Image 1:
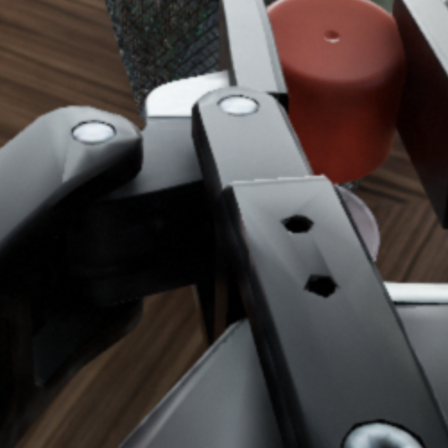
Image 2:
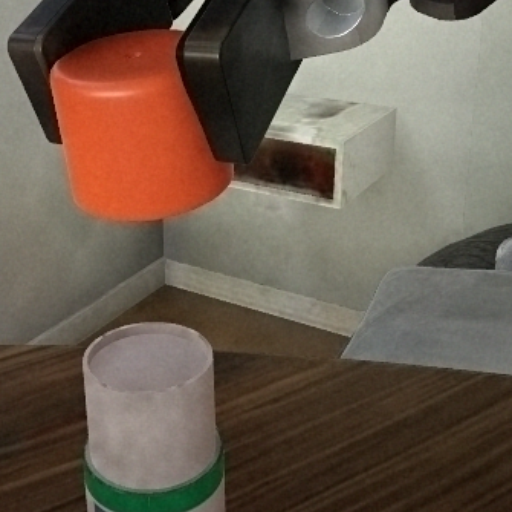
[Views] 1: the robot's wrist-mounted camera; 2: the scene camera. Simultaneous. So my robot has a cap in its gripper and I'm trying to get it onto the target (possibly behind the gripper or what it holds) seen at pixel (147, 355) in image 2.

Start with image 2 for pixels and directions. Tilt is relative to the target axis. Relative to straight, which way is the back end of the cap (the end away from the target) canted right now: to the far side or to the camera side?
Camera side
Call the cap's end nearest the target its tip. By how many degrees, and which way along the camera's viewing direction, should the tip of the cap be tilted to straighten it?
7° toward the camera
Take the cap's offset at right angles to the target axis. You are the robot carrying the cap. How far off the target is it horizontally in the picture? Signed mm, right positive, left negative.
+3 mm
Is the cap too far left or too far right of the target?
right
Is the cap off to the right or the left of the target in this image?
The right
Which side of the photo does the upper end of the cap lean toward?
The left.
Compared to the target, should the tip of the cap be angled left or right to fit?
Left.
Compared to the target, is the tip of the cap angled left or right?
Right.
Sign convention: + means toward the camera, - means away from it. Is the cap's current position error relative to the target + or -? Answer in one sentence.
The error is +.
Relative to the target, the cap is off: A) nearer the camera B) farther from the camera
A
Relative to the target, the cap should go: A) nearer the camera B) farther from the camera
B
